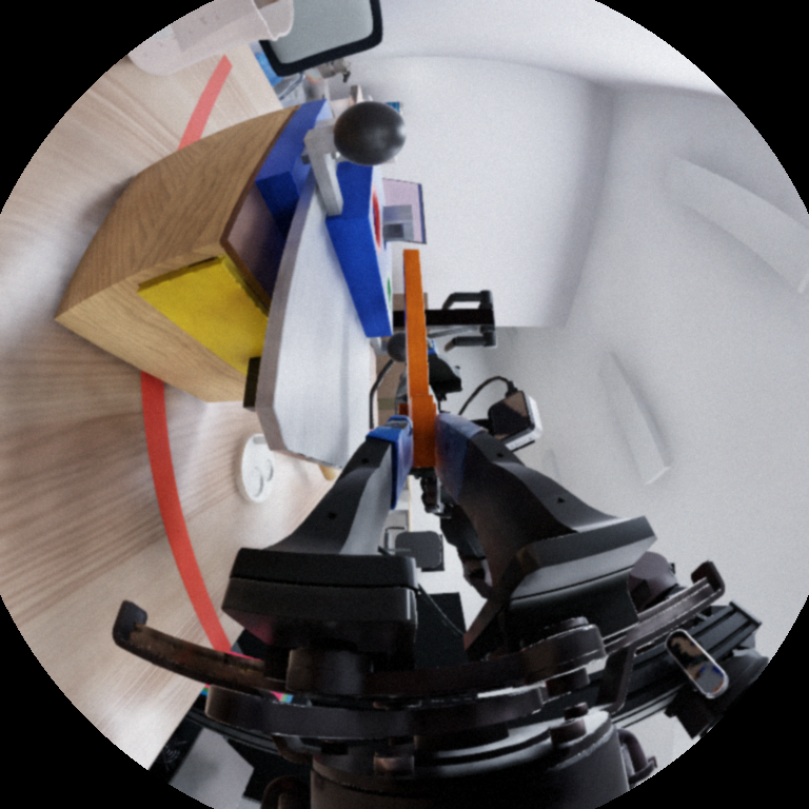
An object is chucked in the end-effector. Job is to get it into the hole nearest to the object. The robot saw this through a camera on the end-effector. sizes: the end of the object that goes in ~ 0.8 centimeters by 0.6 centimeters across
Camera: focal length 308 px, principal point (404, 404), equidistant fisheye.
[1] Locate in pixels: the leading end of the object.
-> (410, 251)
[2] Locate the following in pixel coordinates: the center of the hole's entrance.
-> (391, 231)
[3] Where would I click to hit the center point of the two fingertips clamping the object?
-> (419, 417)
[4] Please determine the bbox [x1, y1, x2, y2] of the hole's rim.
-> [379, 224, 402, 238]
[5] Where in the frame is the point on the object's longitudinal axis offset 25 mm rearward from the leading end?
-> (412, 292)
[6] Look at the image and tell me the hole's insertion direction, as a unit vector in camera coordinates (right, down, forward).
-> [-0.03, -0.96, 0.27]
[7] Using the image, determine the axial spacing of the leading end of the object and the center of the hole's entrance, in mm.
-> 16.4
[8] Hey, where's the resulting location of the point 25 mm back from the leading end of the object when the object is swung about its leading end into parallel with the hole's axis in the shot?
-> (412, 289)
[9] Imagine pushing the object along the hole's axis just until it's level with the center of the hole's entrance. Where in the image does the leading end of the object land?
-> (409, 230)
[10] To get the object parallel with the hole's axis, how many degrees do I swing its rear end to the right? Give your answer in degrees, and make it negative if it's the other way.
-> 0
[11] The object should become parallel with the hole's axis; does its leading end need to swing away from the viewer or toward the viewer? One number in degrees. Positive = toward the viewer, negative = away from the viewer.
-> -7
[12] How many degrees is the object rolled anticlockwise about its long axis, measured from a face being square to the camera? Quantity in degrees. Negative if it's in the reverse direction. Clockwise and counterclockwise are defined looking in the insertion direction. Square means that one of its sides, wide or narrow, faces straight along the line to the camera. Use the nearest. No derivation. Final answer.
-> -6
